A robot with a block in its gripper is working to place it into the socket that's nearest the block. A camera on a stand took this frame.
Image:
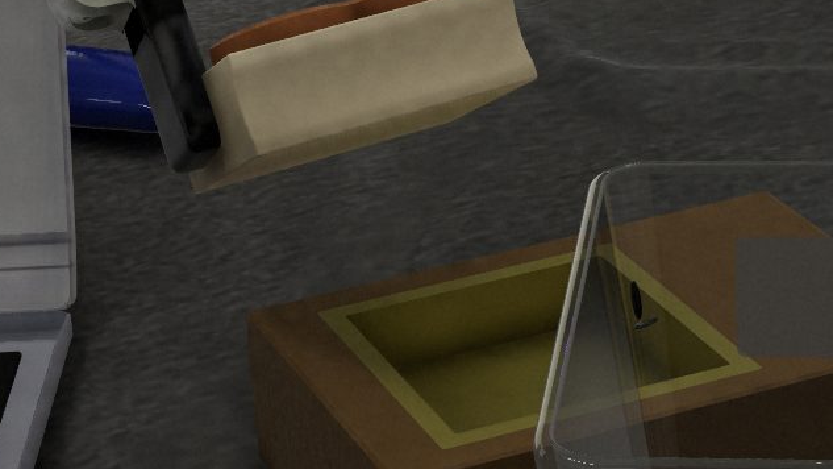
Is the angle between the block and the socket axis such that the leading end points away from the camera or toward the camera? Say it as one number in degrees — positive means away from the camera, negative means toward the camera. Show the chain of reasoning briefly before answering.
If it were straight, the block would be seen about 68° from end-on
It's seen about 94° from end-on
Its rear end leans 94 - 68 = 26° away from the camera, so its leading end points toward the camera
Answer: -26
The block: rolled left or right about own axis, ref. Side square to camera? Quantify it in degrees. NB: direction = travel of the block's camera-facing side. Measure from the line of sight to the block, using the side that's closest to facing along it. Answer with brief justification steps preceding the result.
Across its leading end, its midline runs from (224,176) to (493,100)
Square to the camera, that would run from (221,180) to (500,95)
So it's rolled about 17° right
Answer: Right, 17°
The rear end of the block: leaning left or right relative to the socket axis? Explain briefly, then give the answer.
Leading end at (360,138)
20 mm back along its center line: (327,29)
If it were straight, that would be at (352,31)
The difference has a component of 26.0 px left
At about 5.74 px/mm, that's 26.0 / 5.74 = 4.5 mm
Its rear end leans asin(4.5 / 20) = 13° that way, so its leading end points right
Answer: Left
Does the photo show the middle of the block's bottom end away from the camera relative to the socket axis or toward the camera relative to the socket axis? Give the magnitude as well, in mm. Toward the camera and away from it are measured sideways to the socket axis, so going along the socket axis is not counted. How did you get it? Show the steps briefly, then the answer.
Leading end at (360,138), socket at (532,339)
Gap along the axis ≈ 38.1 mm
Pushed straight in, it lands at (376,332)
Its miss has a component of 16.4 px away from the camera
Scale that way ≈ 2.49 px/mm
Offset = 16.4 / 2.49 = 6.6 mm
Answer: Away, 6.6 mm
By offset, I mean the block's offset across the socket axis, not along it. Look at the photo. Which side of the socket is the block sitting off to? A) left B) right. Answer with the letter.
A
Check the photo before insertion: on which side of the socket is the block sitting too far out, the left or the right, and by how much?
The left, 27.9 mm
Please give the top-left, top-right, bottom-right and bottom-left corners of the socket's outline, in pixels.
(344,315), (600,255), (731,364), (455,434)
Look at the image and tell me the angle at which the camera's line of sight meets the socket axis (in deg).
63°
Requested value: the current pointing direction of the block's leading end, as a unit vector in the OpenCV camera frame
[0.29, 0.96, -0.05]
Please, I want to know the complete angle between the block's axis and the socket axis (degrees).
29°
